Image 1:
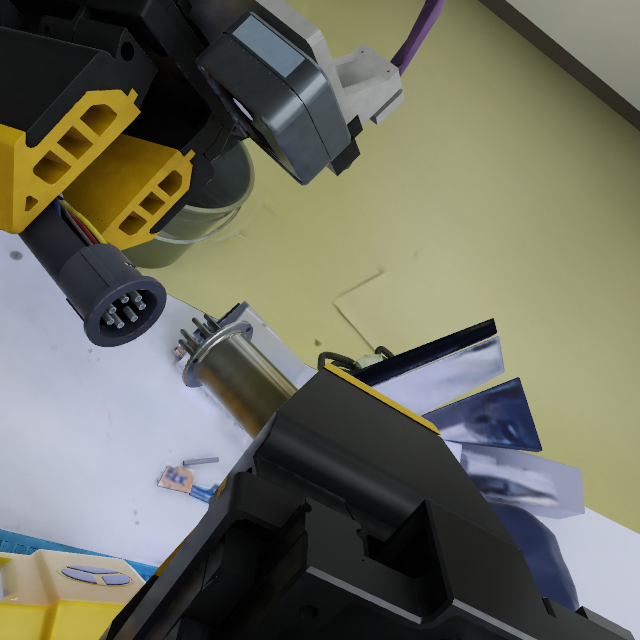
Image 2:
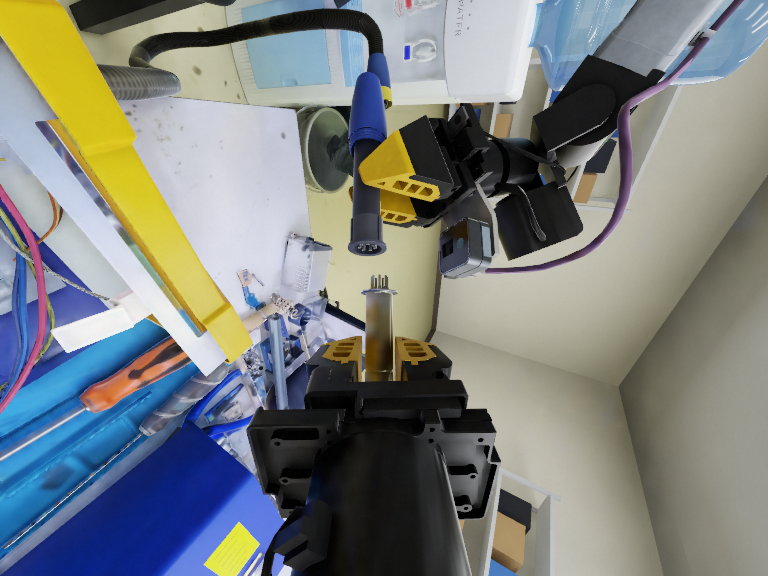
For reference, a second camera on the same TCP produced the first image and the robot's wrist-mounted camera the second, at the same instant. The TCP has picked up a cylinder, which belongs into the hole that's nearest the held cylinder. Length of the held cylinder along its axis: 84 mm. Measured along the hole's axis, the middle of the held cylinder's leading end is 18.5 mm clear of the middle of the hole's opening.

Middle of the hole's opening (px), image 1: (128, 314)
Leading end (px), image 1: (193, 328)
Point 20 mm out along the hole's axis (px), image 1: (162, 354)
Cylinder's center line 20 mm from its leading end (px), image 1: (232, 368)
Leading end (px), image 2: (379, 276)
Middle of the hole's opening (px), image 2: (367, 249)
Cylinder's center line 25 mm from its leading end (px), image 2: (379, 307)
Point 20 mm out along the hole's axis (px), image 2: (367, 274)
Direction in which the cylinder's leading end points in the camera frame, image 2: [0.00, -0.98, 0.18]
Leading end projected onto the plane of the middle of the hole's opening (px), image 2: (379, 254)
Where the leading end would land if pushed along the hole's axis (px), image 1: (162, 293)

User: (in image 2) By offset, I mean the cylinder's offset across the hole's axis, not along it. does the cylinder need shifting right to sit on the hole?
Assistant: no

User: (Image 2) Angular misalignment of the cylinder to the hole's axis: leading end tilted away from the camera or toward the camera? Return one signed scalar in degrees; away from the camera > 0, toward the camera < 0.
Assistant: -4

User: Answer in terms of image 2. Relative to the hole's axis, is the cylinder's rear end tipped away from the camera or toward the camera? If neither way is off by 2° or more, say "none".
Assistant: Away

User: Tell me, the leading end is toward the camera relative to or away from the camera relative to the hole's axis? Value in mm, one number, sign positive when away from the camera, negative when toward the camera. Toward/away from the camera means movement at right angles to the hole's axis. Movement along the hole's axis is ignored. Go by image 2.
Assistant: +9.6

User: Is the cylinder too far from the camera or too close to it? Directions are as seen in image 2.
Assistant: Too far from the camera, by 9.6 mm.
